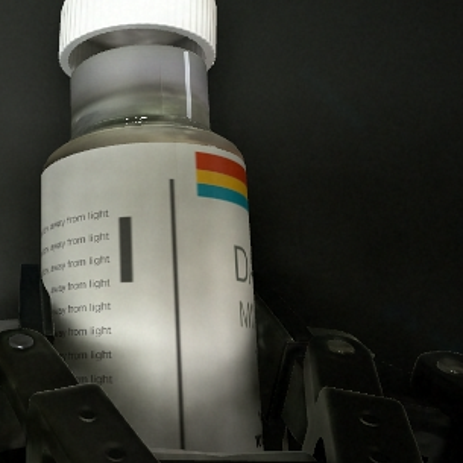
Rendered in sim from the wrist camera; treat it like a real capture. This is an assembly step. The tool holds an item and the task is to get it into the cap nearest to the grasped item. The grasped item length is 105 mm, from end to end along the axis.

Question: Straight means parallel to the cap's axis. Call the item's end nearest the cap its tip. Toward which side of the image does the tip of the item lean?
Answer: Left

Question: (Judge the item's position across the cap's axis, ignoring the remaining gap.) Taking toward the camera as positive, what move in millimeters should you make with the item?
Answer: 1.9 mm

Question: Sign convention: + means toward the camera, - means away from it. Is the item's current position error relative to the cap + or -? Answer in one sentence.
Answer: The error is -.

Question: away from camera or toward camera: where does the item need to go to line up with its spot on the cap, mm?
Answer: toward camera, 1.9 mm
